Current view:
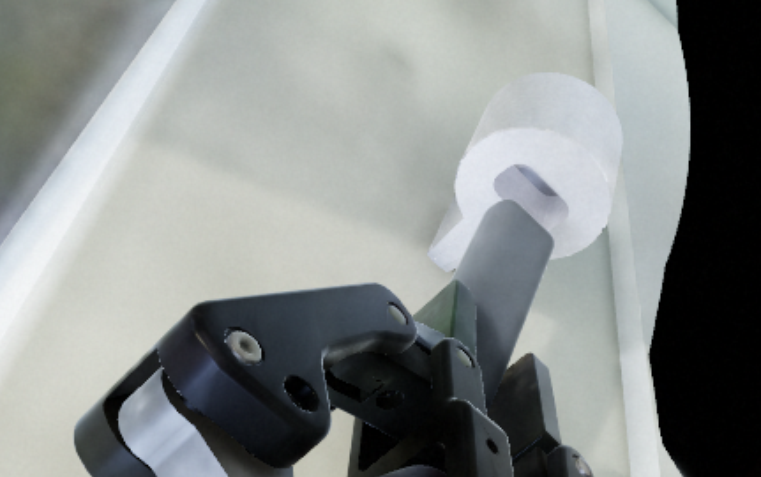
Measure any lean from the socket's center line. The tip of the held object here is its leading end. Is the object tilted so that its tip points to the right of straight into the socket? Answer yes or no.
yes
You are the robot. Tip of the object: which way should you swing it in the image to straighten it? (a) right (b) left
b
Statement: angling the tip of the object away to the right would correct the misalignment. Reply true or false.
false
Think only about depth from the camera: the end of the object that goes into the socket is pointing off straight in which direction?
Toward the camera
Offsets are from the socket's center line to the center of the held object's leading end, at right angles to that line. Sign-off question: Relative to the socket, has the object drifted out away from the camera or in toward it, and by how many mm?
Out away from the camera, 1.6 mm
